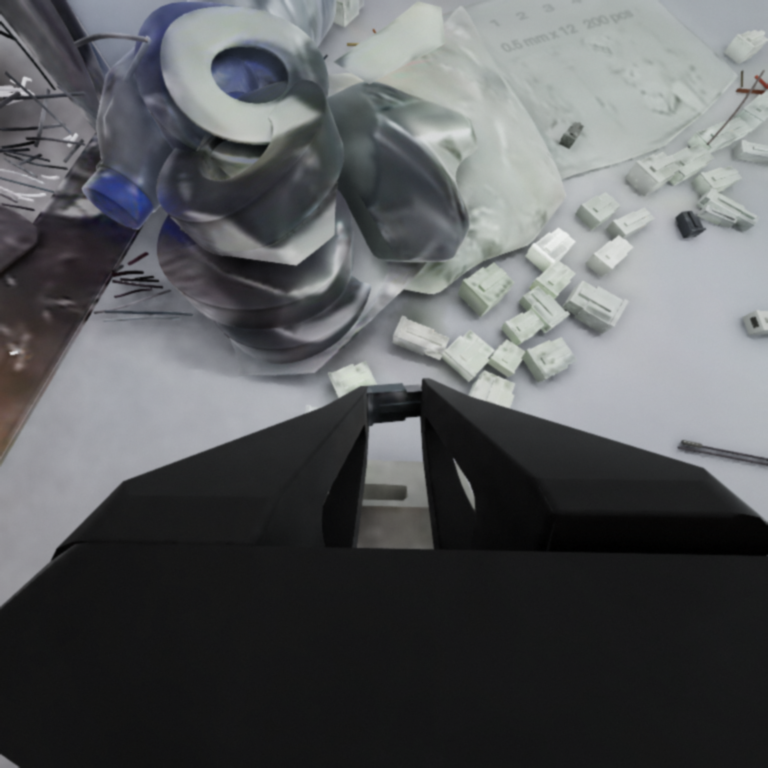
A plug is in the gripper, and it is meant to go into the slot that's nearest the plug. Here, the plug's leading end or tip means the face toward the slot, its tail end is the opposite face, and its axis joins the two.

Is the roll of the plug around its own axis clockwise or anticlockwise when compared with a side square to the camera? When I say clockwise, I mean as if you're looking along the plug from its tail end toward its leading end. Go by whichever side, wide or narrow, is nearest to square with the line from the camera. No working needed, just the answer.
anticlockwise
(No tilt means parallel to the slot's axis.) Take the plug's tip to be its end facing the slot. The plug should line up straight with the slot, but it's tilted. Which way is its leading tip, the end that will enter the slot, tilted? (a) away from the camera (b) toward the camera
a
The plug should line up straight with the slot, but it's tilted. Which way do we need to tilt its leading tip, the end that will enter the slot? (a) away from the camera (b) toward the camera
b
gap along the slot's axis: 28 mm
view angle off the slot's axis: 57°
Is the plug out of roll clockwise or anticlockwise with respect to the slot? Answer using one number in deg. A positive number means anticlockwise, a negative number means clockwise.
11
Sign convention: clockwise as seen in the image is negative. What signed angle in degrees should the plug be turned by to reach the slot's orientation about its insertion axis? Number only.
-11
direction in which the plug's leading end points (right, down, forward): [-0.01, 0.90, 0.43]
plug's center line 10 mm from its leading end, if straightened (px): x=395, y=390
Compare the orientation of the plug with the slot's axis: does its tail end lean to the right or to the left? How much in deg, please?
1° left
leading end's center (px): x=394, y=418
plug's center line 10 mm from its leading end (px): x=394, y=392
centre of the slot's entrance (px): x=376, y=491
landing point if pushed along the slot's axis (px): x=391, y=492
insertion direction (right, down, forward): [-0.03, 0.97, 0.24]
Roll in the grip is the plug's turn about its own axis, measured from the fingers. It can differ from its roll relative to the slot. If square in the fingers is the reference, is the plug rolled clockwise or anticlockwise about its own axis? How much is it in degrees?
12° anticlockwise
